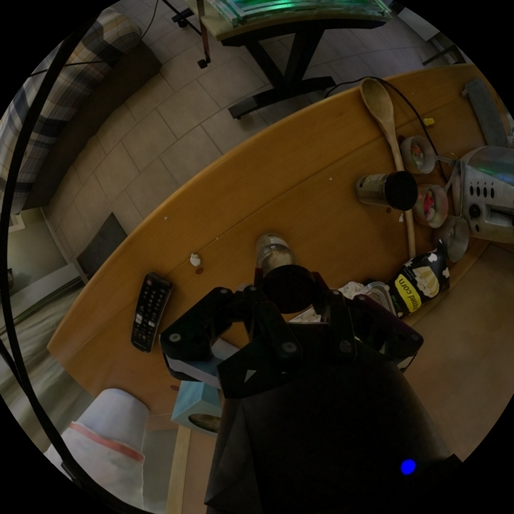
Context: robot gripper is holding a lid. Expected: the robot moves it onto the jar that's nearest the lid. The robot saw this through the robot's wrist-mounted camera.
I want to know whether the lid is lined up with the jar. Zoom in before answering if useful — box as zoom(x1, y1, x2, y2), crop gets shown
zoom(230, 220, 340, 330)
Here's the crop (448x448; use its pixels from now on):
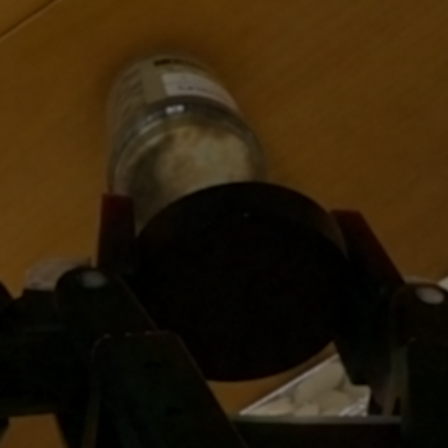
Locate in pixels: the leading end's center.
(237, 270)
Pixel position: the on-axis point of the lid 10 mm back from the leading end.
(242, 305)
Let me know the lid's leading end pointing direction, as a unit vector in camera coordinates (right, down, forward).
[0.03, -0.54, 0.84]
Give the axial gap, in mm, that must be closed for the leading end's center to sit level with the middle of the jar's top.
31 mm
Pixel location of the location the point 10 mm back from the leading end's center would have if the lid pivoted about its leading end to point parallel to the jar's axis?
(245, 294)
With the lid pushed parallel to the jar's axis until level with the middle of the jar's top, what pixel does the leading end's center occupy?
(216, 212)
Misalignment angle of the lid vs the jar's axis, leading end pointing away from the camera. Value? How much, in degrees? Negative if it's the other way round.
-13
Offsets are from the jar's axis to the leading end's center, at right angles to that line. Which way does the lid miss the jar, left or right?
right
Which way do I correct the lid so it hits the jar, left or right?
left
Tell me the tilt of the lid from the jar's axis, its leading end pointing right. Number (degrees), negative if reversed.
+7
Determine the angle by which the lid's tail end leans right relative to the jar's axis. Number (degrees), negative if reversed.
-7
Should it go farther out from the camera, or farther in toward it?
Farther in toward the camera, 4 mm.
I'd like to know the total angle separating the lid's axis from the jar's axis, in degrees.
15
